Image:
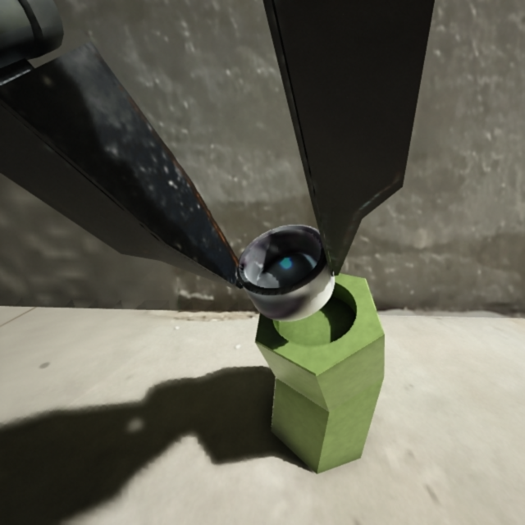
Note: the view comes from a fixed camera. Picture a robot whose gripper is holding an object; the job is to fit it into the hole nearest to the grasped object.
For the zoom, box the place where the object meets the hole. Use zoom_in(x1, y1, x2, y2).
zoom_in(190, 230, 380, 420)
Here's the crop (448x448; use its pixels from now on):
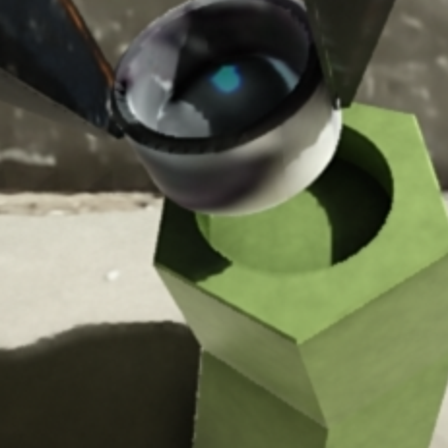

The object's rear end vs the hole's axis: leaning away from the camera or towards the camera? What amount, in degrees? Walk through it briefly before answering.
If it were straight, the object would be seen about 47° from end-on
It's seen about 40° from end-on
Its rear end leans 47 - 40 = 7° towards the camera, so its leading end points away from the camera
So: Towards, 7°

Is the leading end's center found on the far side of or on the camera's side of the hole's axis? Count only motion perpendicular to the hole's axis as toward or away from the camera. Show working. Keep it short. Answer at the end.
Leading end at (239, 130), hole at (287, 184)
Gap along the axis ≈ 10.8 mm
Pushed straight in, it lands at (254, 176)
Its miss has a component of 16.8 px away from the camera
Scale that way ≈ 4.83 px/mm
Offset = 16.8 / 4.83 = 3.5 mm
So: Far side

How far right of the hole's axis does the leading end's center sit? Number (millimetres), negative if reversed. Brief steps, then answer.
Leading end at (239, 130), hole at (287, 184)
Gap along the axis ≈ 10.8 mm
Pushed straight in, it lands at (254, 176)
Its miss has a component of 28.9 px left
Scale that way ≈ 6.31 px/mm
Offset = 28.9 / 6.31 = 4.6 mm
So: -4.6

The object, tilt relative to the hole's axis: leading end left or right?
Right

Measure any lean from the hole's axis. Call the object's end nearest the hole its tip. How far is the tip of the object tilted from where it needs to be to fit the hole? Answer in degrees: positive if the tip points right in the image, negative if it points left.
+2°

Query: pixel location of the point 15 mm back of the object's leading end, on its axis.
(210, 62)

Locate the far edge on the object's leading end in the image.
(220, 66)

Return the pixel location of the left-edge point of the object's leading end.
(147, 159)

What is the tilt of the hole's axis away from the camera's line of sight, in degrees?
40°

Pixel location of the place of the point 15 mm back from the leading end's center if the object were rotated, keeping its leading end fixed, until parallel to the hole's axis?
(212, 51)
